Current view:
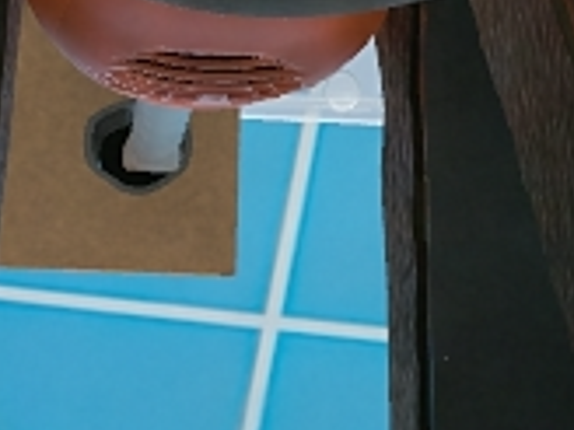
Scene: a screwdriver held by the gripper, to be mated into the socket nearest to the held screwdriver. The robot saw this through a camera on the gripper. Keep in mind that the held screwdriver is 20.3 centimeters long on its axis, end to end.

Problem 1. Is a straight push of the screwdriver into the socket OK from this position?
Not yet. Tilt the screwdriver's back end 5° toward the bottom of the picture, pivoting on its leading end. Shift the screwdriver 2.8 mm toward the top of the picture. Then slide it straight in.
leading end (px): x=148, y=168
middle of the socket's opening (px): x=137, y=143
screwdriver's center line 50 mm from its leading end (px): x=164, y=91
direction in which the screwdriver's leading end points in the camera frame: [0.00, 0.21, 0.98]
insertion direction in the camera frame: [0.03, 0.12, 0.99]
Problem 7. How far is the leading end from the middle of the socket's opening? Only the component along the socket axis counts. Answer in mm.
Unclear from nearly end-on: roughly 0 to 6 mm. A look from the side would help.
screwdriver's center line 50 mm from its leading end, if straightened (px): x=147, y=143
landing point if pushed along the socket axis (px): x=148, y=168
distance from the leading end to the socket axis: 3.1 mm
